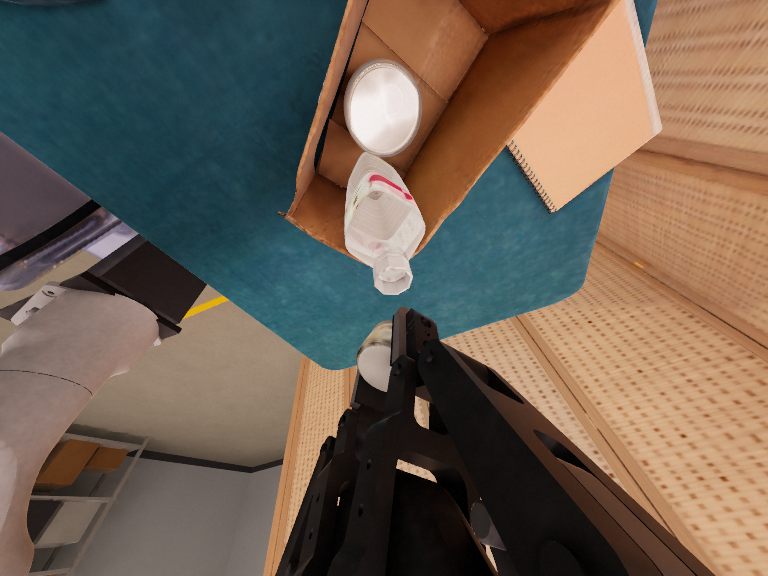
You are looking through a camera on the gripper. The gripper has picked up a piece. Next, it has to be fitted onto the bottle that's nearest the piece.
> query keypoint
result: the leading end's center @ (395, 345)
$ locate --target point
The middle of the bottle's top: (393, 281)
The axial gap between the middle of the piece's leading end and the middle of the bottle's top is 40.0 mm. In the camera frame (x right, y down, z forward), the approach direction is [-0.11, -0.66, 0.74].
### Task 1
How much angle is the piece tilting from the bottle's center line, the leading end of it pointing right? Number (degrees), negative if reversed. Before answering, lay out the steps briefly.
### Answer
Leading end at (395, 345)
20 mm back along its center line: (383, 367)
If it were straight, that would be at (401, 378)
The difference has a component of 15.1 px left
At about 1.95 px/mm, that's 15.1 / 1.95 = 7.7 mm
Its rear end leans asin(7.7 / 20) = 23° that way, so its leading end points right
Final answer: 23

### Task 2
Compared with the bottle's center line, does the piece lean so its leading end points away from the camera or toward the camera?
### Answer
Away

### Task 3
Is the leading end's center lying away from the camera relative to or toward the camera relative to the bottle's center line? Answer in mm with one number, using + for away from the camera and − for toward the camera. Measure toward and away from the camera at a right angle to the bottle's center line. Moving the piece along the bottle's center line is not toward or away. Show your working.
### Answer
Leading end at (395, 345), bottle at (393, 281)
Gap along the axis ≈ 40.0 mm
Pushed straight on, it lands at (387, 297)
Its miss has a component of 14.3 px away from the camera
Scale that way ≈ 1.05 px/mm
Offset = 14.3 / 1.05 = 13.6 mm
Final answer: 13.6

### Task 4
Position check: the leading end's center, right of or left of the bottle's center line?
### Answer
Left
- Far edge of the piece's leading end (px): (395, 367)
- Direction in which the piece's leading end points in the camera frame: [0.35, -0.34, 0.87]
